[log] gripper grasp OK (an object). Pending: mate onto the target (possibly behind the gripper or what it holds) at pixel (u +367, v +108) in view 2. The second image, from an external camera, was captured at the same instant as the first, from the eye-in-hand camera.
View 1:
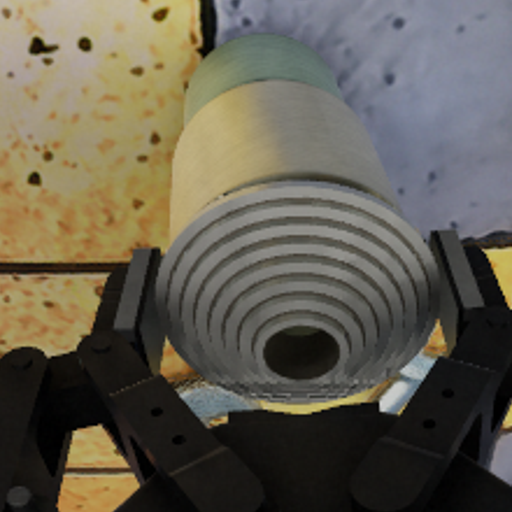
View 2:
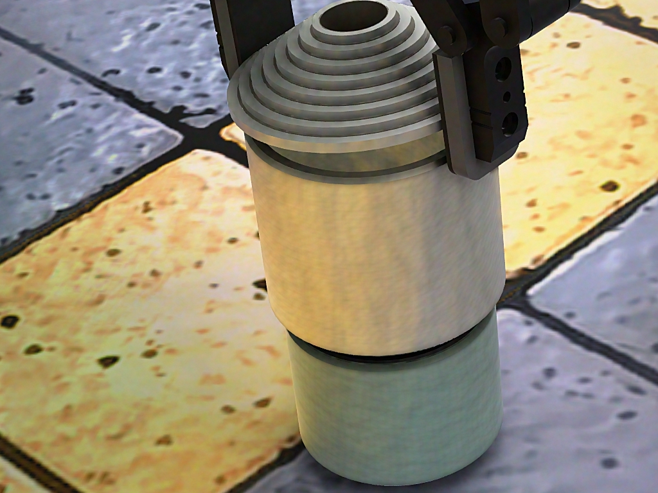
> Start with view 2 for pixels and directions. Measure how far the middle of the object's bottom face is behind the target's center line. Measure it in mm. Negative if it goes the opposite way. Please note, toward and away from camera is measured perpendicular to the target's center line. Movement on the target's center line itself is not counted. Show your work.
View 2: leading end at [364, 85], target at [367, 108]
View 1: leading end at [298, 300], target at [295, 282]
Let g be the gap along the axis, d the offset away from view 2's camera, and s the offset to the right in view 2
s ≈ -0.2 mm
In view 2 it looks 6.3 mm out along the axis: 0.84 g + 0.54 d = 6.3
In view 1 it looks 4.8 mm out along the axis: 0.64 g - 0.58 d - 0.5 s = 4.8
Solving: g = 7.4 mm, d = 0.1 mm
Answer: 0.1
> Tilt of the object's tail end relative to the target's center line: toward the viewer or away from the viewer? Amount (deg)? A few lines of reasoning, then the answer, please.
Leading end at [364, 85]
20 mm back along its center line: [354, 19]
If it were straight, that would be at [357, 21]
The difference has a component of 3.3 px away from the viewer
At about 1.91 px/mm, that's 3.3 / 1.91 = 1.7 mm
Its tail end leans asin(1.7 / 20) = 5° that way, so its leading end points toward the viewer
Answer: 5° away
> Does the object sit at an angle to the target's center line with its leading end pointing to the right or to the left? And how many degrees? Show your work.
Leading end at [364, 85]
20 mm back along its center line: [354, 19]
If it were straight, that would be at [357, 21]
The difference has a component of 3.5 px to the left
At about 3.74 px/mm, that's 3.5 / 3.74 = 0.9 mm
Its tail end leans asin(0.9 / 20) = 3° that way, so its leading end points to the right
Answer: 3° right
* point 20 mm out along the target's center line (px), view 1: [305, 331]
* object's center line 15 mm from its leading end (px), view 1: [300, 337]
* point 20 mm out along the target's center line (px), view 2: [361, 45]
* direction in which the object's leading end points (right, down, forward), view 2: [0.15, 0.84, 0.52]
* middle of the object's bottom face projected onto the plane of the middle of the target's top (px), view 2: [367, 107]
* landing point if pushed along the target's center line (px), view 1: [295, 282]
